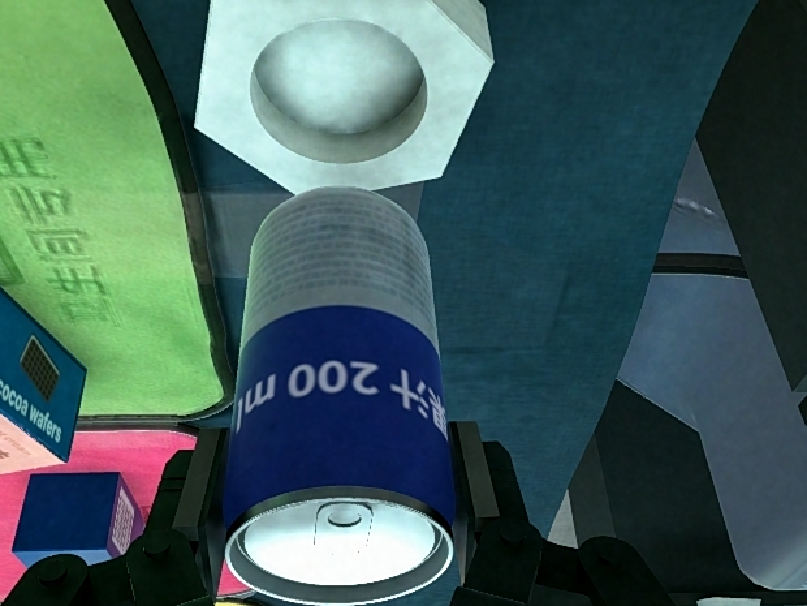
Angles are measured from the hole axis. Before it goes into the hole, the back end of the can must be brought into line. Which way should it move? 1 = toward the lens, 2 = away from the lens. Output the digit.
2
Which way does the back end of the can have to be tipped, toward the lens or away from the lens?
Away from the lens
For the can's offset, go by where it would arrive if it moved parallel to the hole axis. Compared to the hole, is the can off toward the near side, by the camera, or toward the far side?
Toward the far side, 29.1 mm.
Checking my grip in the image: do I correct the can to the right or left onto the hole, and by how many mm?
Left, 0.9 mm
